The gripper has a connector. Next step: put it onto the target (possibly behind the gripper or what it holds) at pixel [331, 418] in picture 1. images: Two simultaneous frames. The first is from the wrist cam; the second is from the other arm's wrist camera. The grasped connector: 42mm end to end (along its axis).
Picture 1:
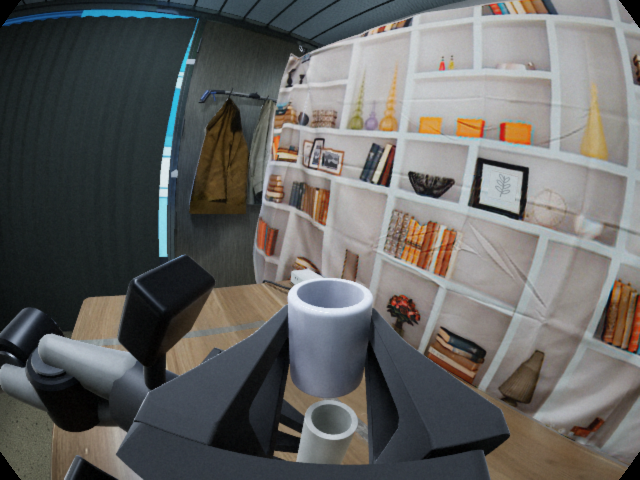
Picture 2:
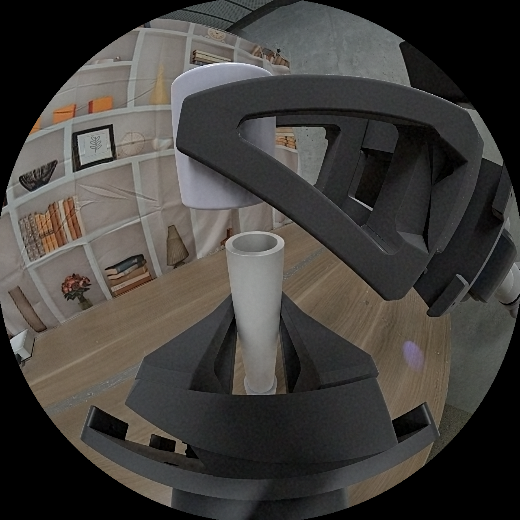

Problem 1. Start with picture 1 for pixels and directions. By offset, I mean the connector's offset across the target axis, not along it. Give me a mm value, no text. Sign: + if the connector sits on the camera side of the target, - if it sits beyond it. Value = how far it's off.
-8.4
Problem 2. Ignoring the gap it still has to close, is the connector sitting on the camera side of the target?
No
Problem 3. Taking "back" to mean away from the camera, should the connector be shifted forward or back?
forward
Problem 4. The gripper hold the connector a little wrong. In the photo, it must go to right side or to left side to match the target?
Right side
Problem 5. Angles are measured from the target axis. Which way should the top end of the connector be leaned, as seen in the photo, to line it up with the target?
Right
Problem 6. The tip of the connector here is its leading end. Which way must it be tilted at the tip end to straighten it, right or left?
left
